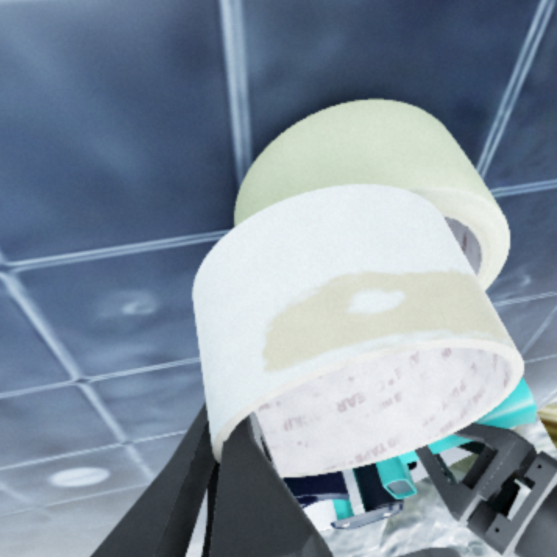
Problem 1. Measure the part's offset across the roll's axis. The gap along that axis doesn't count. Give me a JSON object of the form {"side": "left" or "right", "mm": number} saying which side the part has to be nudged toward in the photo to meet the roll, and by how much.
{"side": "right", "mm": 18.3}

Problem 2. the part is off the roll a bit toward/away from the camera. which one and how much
toward, 25.1 mm
